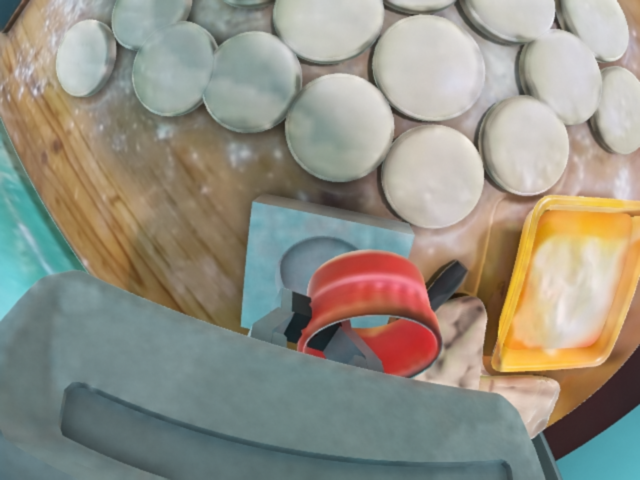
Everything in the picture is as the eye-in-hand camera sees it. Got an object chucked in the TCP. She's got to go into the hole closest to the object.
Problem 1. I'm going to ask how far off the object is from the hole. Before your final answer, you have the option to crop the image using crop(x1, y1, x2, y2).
crop(150, 80, 480, 410)
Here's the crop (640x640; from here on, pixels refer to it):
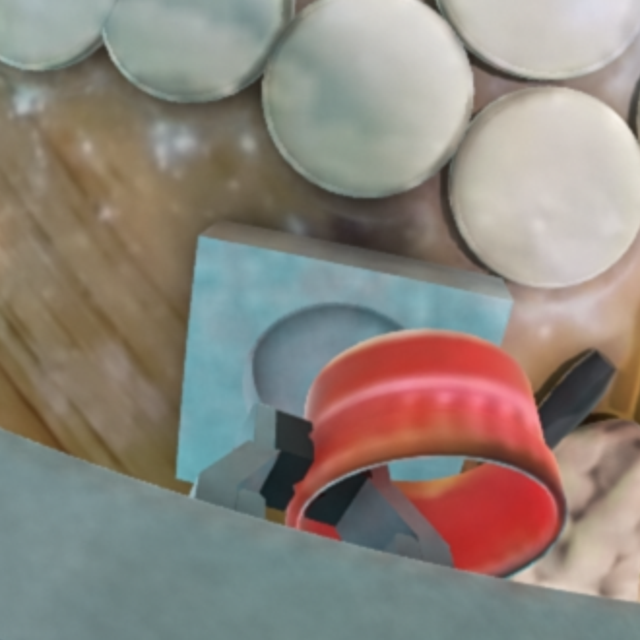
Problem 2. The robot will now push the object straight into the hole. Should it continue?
No. Swing the object's tail end 4.6° to the left and 18.5° nearer to the camera, pivoting on its leading end. Move the object 26.6 mm to the left and 17.9 mm further from the camera. Then guide it straight in.
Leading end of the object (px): (419, 415)
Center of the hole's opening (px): (337, 394)
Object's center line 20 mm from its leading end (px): (423, 471)
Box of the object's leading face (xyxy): [305, 328, 532, 483]
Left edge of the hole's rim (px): (242, 383)
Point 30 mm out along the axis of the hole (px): (328, 438)
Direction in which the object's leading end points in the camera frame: [0.04, -0.62, 0.78]
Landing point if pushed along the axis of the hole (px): (417, 356)
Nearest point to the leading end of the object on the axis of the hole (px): (323, 458)
